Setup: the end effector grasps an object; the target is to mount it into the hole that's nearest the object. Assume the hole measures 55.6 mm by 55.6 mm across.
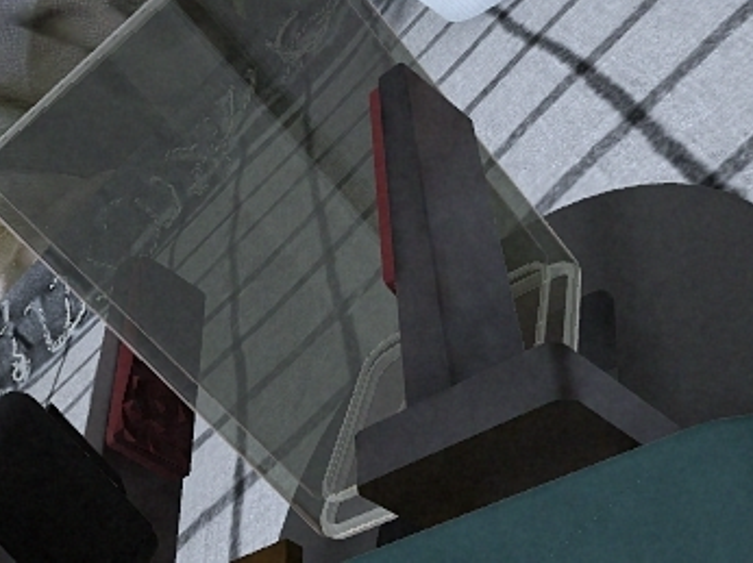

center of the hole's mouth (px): (490, 449)
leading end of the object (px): (458, 399)
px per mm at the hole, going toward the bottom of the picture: 5.5
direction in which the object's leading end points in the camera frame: [0.66, 0.74, 0.13]
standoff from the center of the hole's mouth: 7.5 mm
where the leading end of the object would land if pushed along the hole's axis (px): (486, 422)
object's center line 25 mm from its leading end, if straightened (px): (362, 319)
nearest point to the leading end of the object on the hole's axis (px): (462, 426)
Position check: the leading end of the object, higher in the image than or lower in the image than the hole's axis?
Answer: higher
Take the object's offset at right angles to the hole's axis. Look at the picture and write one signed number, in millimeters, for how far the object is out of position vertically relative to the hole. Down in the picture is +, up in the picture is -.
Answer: -3.4 mm
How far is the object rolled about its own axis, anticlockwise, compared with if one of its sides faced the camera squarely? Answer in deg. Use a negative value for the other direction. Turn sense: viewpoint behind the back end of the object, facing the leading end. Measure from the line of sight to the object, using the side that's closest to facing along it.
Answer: -32.7
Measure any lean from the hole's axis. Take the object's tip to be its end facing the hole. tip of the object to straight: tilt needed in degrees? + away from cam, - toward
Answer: +2.9°
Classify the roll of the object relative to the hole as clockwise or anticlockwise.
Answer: anticlockwise
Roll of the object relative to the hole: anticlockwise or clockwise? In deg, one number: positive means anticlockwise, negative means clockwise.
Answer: 3.4
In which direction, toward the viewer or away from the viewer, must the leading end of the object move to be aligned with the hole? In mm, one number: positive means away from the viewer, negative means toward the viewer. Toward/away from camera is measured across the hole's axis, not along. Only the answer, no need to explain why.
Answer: -6.6
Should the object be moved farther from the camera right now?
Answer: No
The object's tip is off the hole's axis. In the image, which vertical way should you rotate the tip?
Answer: Up
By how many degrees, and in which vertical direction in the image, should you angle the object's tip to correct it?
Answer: 7.9° up
